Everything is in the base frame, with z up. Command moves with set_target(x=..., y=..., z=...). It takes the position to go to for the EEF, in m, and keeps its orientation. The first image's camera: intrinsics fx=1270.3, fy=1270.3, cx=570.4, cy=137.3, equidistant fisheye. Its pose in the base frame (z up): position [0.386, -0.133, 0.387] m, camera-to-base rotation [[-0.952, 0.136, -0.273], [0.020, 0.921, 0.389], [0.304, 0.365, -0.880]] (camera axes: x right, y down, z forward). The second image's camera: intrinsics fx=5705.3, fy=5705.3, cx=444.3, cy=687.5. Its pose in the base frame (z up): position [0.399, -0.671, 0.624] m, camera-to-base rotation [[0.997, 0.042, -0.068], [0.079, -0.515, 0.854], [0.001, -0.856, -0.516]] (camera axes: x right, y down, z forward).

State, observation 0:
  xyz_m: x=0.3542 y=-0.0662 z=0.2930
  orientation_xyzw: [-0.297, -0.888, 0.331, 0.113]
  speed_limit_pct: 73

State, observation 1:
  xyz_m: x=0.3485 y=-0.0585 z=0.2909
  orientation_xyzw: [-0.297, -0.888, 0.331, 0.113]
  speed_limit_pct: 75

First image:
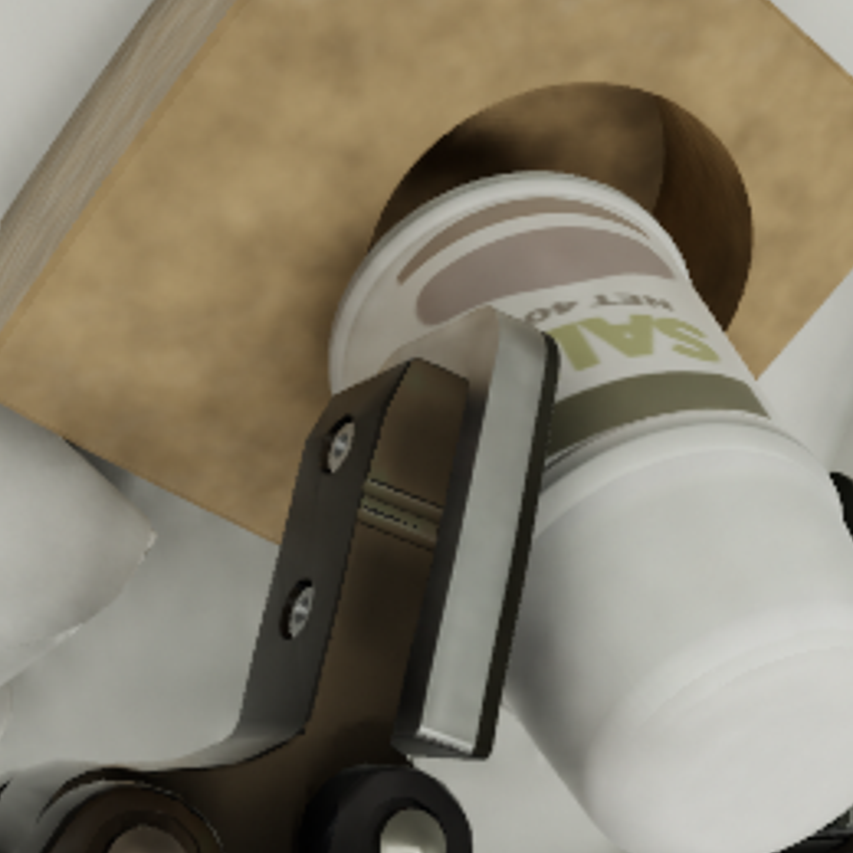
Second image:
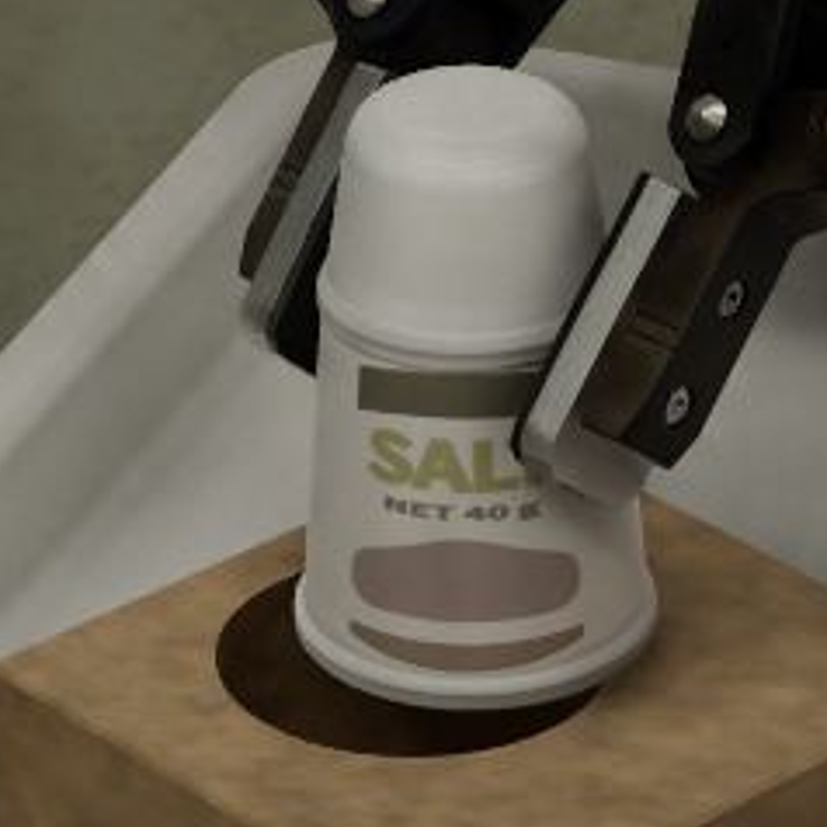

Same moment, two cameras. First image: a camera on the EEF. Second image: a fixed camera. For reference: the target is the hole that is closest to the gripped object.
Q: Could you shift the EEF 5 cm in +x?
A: set_target(x=0.3985, y=-0.0585, z=0.2909)
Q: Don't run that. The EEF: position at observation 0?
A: x=0.3542 y=-0.0662 z=0.2930
